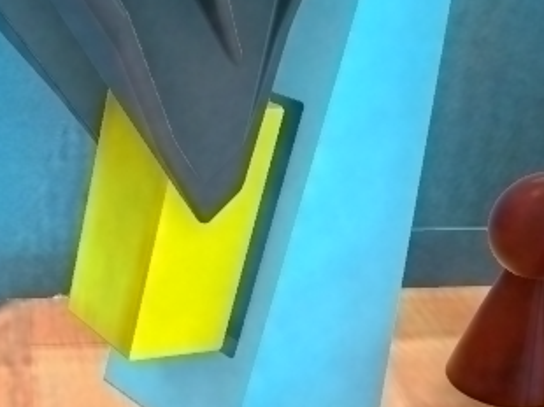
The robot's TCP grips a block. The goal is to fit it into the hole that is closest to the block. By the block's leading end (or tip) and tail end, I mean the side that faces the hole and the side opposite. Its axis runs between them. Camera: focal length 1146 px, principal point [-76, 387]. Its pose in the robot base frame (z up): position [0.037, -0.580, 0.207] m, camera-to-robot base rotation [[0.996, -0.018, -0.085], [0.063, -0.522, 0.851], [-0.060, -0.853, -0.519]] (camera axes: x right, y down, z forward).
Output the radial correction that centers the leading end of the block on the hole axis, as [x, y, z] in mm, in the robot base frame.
[-0.2, 0.1, -0.8]
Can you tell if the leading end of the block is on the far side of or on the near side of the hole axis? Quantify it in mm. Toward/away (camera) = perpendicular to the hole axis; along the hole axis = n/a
0 mm
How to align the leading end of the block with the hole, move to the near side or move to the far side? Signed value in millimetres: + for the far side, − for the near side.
0
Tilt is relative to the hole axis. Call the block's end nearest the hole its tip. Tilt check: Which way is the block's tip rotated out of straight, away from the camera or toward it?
The tip is rotated 4° toward the camera.
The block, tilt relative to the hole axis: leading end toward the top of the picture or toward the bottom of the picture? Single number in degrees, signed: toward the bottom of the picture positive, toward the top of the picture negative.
-2
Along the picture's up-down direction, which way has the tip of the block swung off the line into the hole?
Upward
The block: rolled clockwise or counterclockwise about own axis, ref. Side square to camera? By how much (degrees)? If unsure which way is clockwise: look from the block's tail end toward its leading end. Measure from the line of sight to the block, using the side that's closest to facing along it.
23 degrees clockwise
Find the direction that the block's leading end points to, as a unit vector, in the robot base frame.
[0.87, 0.47, -0.17]
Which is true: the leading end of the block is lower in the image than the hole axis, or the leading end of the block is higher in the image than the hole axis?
Higher
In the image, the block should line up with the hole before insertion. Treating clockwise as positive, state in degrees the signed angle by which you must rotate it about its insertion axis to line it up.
-2°
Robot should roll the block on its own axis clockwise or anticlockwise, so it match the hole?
anticlockwise
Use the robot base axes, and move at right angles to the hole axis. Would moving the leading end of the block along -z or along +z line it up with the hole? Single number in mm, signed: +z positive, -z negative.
-1
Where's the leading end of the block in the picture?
[215, 213]
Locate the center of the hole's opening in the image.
[222, 216]
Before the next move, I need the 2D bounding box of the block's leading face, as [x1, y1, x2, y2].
[155, 72, 287, 351]
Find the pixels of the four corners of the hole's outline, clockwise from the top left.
[210, 71], [305, 102], [233, 360], [152, 310]
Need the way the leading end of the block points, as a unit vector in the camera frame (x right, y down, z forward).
[0.90, -0.11, 0.41]
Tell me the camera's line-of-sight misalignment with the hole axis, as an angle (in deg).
46
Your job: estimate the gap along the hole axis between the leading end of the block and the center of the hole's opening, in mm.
3
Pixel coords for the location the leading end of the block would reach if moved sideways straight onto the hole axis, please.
[214, 216]
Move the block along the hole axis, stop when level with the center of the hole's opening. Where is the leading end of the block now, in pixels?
[223, 213]
